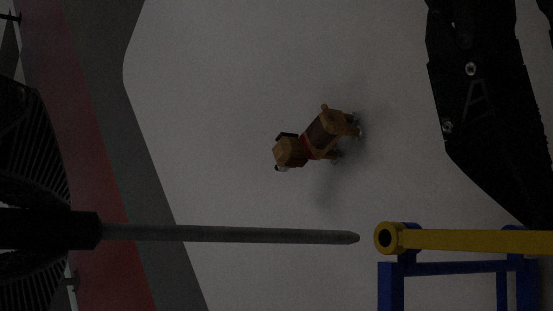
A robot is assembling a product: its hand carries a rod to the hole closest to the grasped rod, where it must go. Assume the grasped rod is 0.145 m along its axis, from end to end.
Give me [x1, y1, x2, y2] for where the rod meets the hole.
[290, 160, 420, 290]
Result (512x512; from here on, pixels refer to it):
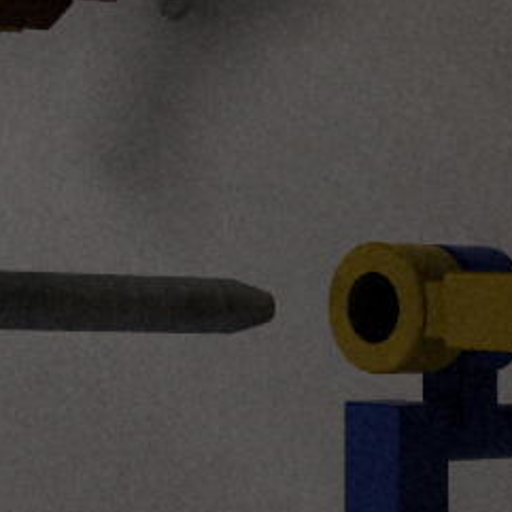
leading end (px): (265, 307)
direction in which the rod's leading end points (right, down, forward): [0.86, 0.09, 0.50]
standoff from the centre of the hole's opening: 6.2 mm
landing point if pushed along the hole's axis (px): (307, 307)
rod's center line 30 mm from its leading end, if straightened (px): (48, 306)

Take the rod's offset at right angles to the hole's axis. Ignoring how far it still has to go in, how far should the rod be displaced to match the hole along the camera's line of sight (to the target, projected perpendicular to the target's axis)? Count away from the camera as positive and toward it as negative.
-10.0 mm

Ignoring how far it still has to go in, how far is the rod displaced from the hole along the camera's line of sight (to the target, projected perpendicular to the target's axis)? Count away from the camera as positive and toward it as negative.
+10.0 mm

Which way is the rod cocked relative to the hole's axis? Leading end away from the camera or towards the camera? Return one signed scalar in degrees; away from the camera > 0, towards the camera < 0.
-5
